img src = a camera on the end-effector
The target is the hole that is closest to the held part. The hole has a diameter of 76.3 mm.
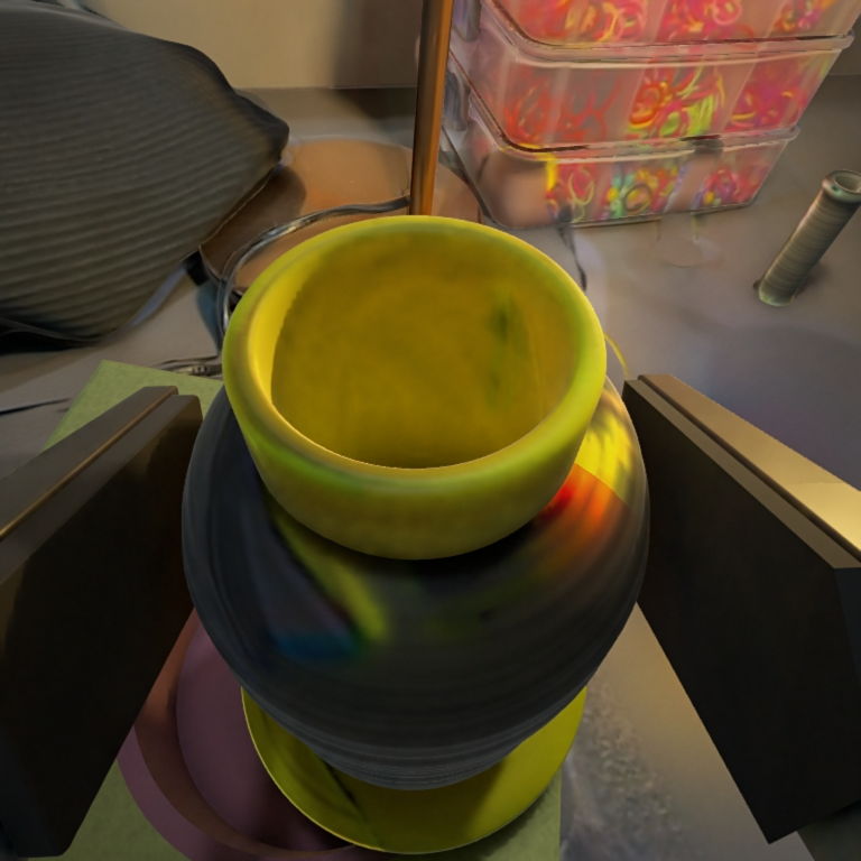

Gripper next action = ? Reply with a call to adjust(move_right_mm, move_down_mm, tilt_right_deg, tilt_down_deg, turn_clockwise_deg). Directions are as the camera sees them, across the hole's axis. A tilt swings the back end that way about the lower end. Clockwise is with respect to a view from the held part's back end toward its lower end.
adjust(-21.6, -0.4, 4, -1, 0)
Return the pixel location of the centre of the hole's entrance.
(316, 642)
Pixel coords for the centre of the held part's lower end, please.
(415, 641)
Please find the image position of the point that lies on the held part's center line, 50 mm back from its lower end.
(408, 554)
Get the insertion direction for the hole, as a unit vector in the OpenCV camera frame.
[-0.08, 0.57, 0.82]
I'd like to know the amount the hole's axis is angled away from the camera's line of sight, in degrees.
16 deg
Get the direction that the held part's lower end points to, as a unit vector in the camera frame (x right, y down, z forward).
[0.00, 0.56, 0.83]
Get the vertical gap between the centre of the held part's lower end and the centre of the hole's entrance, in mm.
3 mm
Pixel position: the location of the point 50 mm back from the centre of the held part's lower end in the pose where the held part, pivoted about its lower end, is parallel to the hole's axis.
(433, 550)
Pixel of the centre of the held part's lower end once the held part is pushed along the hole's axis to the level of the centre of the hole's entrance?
(414, 645)
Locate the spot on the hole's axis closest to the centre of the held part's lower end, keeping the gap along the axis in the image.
(314, 637)
